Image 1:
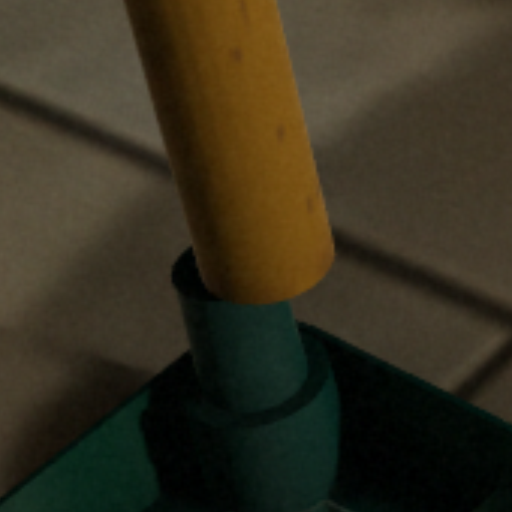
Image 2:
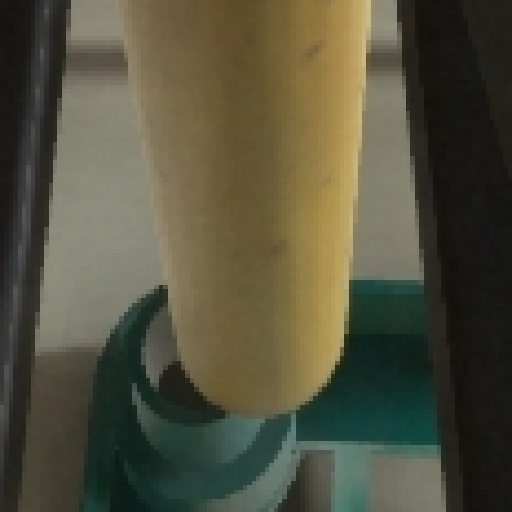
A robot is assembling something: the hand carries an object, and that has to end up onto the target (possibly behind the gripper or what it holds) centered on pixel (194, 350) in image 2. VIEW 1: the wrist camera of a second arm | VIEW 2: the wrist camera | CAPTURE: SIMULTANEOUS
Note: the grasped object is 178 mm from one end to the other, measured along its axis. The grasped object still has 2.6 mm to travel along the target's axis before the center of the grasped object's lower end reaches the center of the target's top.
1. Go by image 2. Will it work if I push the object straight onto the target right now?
Not yet. Shift the object 7.5 mm to the left and 2.3 mm toward the bottom of the picture. Then slide it straight on.
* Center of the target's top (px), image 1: (223, 266)
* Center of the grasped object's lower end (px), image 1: (267, 260)
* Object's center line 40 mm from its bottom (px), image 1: (209, 36)
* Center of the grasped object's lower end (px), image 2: (260, 322)
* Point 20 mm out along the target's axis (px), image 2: (187, 304)
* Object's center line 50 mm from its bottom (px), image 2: (253, 185)
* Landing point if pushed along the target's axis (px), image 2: (260, 328)
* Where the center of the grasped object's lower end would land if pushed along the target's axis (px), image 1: (271, 274)
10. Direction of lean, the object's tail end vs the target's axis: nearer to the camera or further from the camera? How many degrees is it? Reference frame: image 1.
0 degrees
